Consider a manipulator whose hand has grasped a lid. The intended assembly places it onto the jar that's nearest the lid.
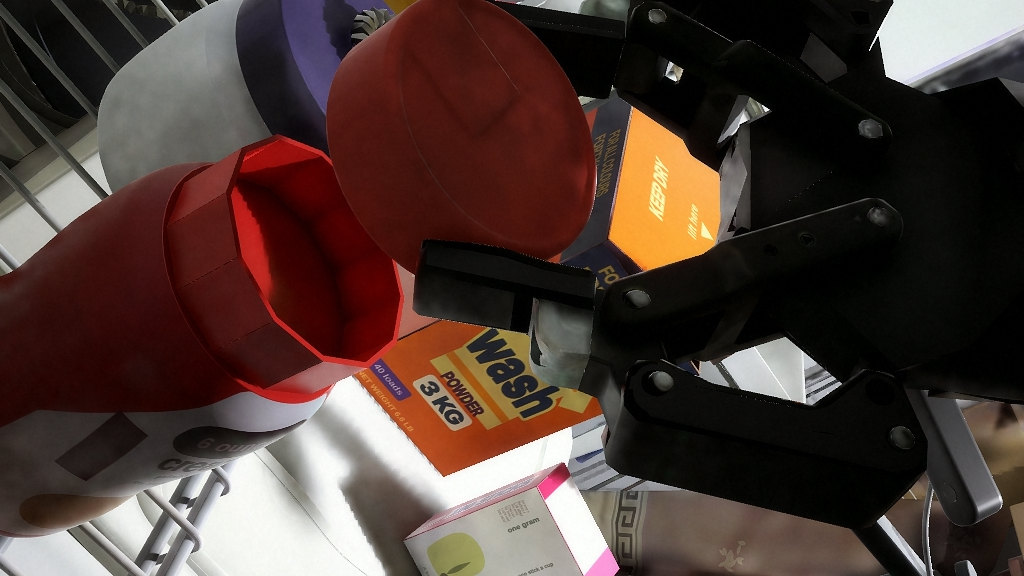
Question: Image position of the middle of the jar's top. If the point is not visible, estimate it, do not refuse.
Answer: (323, 248)

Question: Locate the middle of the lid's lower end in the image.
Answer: (438, 161)

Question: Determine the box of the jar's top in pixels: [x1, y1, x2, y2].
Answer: [230, 134, 403, 365]

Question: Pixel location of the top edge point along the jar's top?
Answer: (260, 135)

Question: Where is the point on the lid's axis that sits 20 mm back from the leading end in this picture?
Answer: (495, 126)

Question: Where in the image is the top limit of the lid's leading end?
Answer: (367, 38)

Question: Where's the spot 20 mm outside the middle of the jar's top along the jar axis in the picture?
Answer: (391, 212)

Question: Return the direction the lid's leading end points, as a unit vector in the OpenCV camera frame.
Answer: [-0.68, 0.31, 0.67]

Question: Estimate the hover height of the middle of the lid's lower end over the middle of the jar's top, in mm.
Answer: 27 mm

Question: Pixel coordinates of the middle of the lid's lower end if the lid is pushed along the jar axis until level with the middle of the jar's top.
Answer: (350, 209)

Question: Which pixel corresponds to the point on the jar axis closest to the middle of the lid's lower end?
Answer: (416, 199)

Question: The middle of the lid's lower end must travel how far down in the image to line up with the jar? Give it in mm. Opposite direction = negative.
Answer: +5

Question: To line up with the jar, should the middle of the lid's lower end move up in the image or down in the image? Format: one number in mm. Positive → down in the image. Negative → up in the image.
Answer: +5

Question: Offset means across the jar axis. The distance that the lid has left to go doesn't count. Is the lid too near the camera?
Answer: No

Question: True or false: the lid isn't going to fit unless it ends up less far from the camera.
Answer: True

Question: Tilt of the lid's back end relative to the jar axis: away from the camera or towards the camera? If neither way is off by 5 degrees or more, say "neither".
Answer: towards

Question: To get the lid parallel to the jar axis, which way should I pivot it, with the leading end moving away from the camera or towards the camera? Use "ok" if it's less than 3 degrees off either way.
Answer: towards
